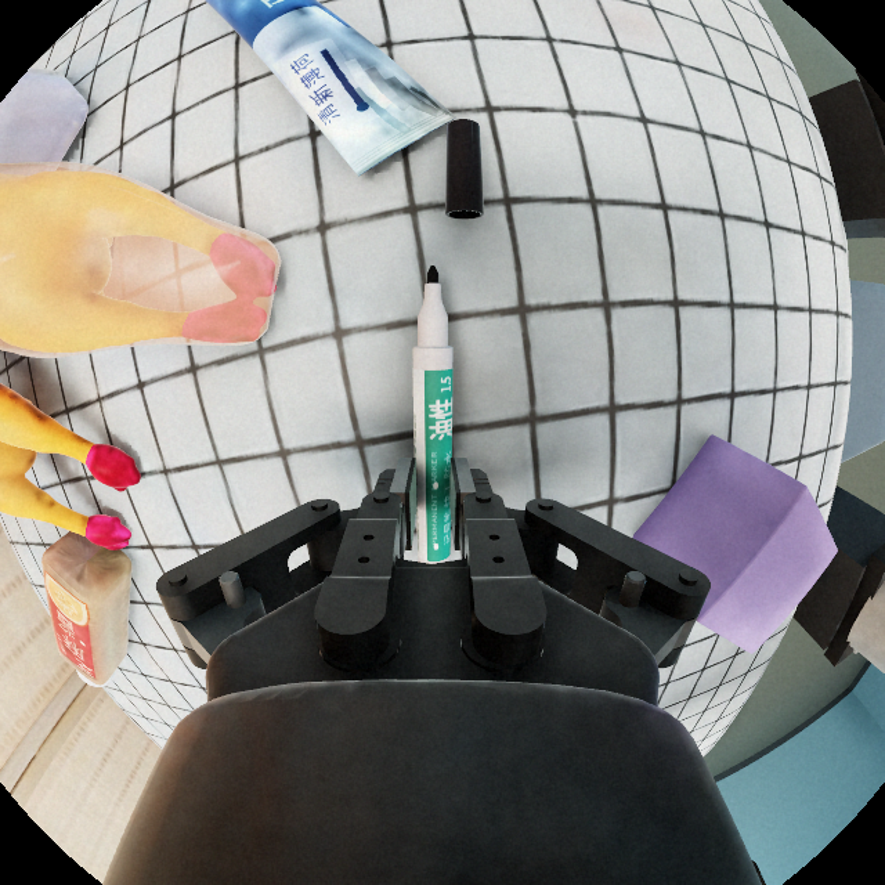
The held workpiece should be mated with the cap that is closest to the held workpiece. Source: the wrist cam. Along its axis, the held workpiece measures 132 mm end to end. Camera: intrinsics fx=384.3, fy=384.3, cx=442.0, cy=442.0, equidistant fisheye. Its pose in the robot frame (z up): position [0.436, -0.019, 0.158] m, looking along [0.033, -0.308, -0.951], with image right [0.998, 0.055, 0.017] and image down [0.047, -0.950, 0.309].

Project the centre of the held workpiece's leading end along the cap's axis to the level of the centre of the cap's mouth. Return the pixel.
(432, 212)

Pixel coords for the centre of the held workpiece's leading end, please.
(432, 265)

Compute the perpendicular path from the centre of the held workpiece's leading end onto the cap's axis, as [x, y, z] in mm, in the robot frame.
[12.3, 0.7, -2.6]

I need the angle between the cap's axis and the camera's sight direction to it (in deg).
74.1 degrees

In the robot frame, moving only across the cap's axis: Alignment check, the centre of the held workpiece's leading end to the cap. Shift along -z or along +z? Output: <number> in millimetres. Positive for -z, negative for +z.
2.6

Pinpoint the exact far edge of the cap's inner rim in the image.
(464, 218)

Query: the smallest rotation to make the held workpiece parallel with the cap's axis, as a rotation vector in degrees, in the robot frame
[1, 0, 0]

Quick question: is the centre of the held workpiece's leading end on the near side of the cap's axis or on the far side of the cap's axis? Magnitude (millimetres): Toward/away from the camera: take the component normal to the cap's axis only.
Near side, 3.1 mm

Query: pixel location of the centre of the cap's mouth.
(464, 214)

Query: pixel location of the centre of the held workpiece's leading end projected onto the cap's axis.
(464, 266)

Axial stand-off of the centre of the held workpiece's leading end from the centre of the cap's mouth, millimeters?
21.4 mm

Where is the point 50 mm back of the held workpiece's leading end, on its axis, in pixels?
(433, 394)

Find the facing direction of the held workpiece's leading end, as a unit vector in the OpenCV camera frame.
[0.00, -0.96, -0.29]

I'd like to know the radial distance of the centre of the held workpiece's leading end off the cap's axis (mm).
12.6 mm
